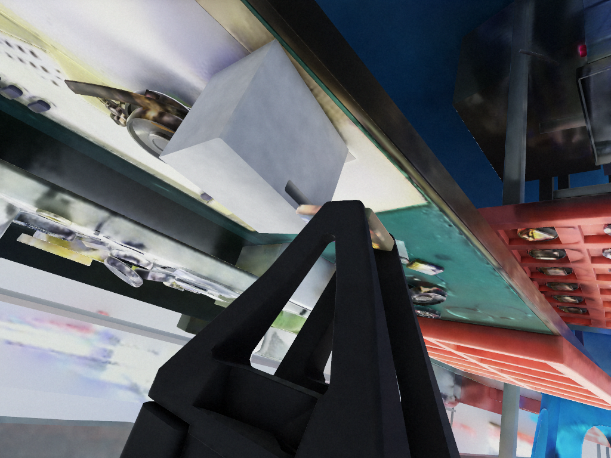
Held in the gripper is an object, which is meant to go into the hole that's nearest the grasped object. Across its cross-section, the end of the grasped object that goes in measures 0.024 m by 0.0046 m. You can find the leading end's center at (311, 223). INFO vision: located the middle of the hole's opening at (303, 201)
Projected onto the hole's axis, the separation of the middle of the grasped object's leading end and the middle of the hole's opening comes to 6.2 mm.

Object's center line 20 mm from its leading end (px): (350, 227)

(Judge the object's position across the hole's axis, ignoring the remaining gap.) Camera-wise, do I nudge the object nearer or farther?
farther
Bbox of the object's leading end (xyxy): [293, 203, 327, 241]
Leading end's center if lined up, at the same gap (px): (314, 200)
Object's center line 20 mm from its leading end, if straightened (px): (352, 222)

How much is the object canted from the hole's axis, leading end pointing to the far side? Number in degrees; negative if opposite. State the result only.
3

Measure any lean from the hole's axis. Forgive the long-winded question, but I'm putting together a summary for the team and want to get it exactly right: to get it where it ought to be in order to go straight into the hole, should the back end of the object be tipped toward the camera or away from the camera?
Away
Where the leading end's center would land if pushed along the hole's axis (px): (300, 223)
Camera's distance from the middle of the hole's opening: 13.2 cm

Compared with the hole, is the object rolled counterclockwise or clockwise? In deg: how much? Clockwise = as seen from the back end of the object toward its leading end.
0 degrees
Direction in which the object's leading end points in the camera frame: [-0.74, -0.10, 0.67]
